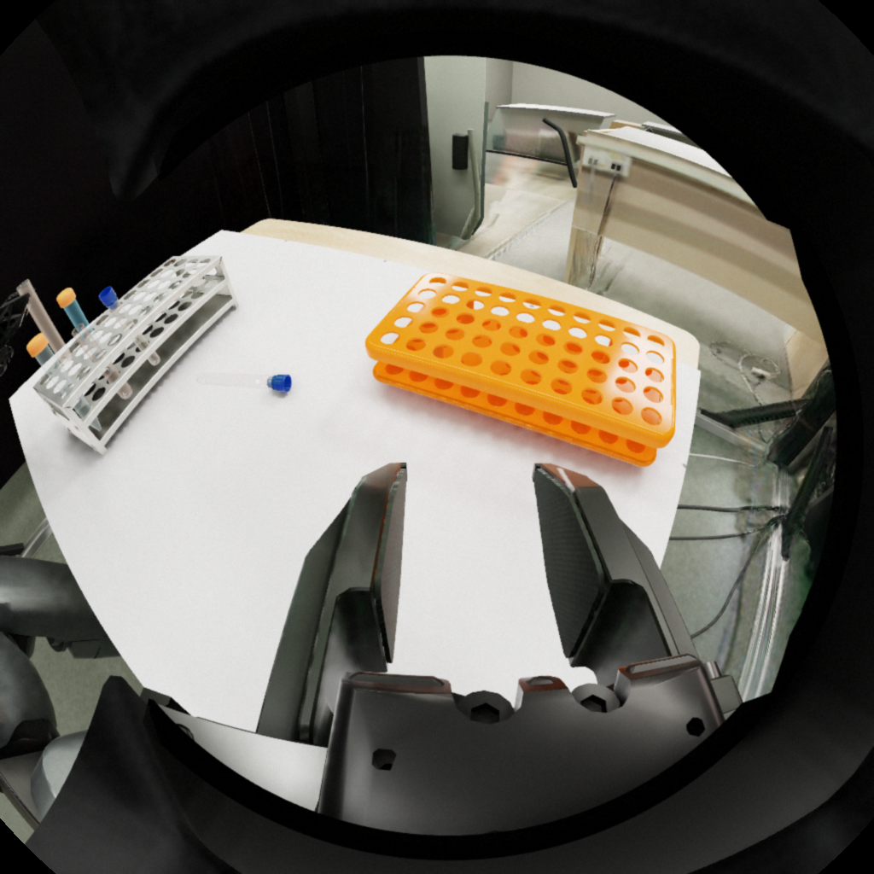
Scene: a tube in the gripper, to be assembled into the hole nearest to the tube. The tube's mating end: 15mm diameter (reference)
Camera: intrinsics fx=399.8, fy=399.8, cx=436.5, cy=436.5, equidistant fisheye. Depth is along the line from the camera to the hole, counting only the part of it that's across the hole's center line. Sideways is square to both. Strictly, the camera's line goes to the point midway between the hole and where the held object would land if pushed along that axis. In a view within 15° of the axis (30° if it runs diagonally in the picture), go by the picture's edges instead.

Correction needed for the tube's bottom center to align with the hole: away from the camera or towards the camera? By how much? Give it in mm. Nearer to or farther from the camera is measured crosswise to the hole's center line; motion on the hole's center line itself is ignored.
Unclear from this view: somewhere between 0.0 mm and 13.0 mm away. I'd look again from closer, or from another side.
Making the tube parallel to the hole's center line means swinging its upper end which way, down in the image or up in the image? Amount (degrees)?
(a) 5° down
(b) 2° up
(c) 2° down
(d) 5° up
c
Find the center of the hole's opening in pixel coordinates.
(67, 365)
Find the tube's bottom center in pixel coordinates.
(69, 362)
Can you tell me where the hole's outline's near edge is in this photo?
(68, 368)
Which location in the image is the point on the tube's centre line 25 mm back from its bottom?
(57, 344)
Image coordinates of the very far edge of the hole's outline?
(65, 363)
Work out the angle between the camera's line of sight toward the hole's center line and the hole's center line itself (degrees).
69
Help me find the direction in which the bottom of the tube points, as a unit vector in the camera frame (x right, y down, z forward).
[0.02, 0.63, 0.78]
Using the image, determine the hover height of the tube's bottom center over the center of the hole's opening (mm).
2.4
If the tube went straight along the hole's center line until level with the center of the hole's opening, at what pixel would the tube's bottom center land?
(70, 364)
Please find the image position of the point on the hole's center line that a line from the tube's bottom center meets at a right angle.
(65, 364)
